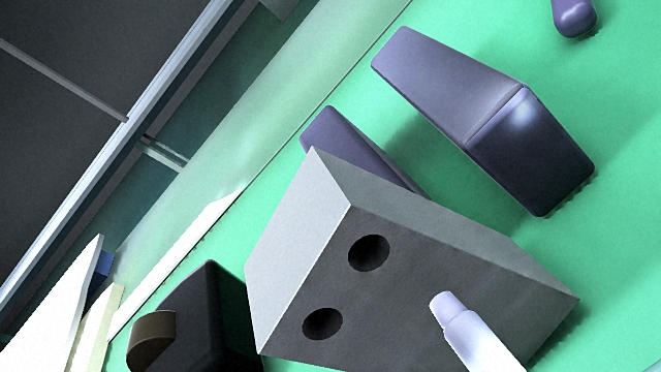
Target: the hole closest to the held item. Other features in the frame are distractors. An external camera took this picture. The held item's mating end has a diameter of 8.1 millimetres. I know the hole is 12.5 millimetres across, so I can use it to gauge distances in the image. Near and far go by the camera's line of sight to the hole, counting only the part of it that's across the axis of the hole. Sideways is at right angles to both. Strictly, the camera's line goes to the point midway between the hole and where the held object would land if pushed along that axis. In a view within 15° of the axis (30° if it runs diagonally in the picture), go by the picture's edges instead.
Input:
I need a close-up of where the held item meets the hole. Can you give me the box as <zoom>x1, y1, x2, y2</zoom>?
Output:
<zoom>280, 92, 560, 372</zoom>
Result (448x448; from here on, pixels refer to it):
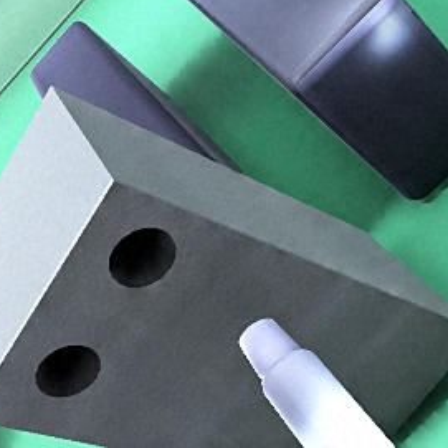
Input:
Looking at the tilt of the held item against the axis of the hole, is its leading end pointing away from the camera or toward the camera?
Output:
toward
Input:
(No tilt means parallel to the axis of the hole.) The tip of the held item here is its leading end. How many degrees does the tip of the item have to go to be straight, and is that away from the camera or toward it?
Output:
10°, away from the camera
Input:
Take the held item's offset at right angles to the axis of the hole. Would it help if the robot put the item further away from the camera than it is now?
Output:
Yes
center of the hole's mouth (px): (142, 258)
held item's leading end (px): (257, 334)
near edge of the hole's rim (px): (126, 235)
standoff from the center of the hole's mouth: 29.5 mm
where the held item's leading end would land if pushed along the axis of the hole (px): (171, 217)
